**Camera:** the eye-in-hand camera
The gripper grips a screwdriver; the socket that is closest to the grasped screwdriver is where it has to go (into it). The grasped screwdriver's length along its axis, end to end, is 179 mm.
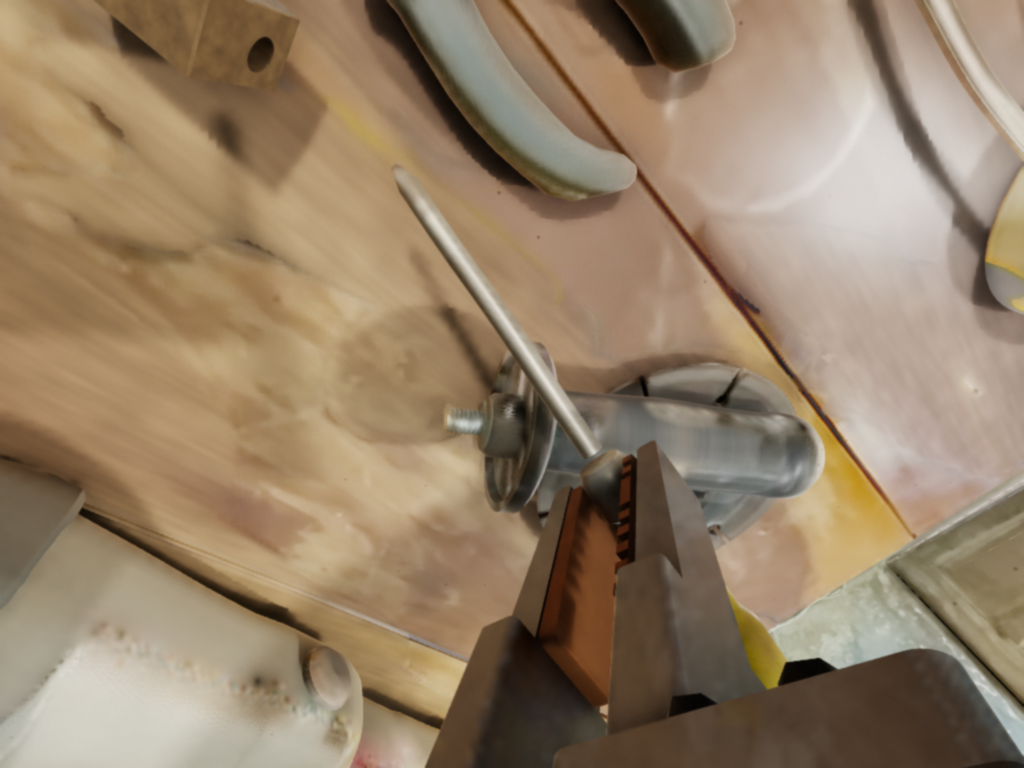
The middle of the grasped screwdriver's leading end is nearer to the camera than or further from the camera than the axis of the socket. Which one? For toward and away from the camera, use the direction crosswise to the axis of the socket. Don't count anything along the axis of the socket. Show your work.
Leading end at [394, 165], socket at [260, 55]
Gap along the axis ≈ 32.9 mm
Pushed straight in, it lands at [266, 60]
Its miss has a component of 8.1 px further from the camera
Scale that way ≈ 3.79 px/mm
Offset = 8.1 / 3.79 = 2.1 mm
Answer: Further

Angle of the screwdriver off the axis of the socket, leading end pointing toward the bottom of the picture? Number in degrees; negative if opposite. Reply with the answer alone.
-16

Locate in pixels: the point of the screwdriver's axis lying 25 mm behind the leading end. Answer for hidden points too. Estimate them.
[463, 268]

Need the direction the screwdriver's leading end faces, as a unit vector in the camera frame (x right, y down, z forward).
[-0.56, -0.83, 0.00]

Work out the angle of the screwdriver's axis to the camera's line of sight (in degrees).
64 deg

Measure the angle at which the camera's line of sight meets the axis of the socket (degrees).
53 deg

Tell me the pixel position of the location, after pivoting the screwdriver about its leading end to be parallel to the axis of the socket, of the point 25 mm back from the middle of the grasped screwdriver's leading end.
[490, 244]

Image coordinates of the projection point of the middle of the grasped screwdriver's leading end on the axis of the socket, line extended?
[391, 162]
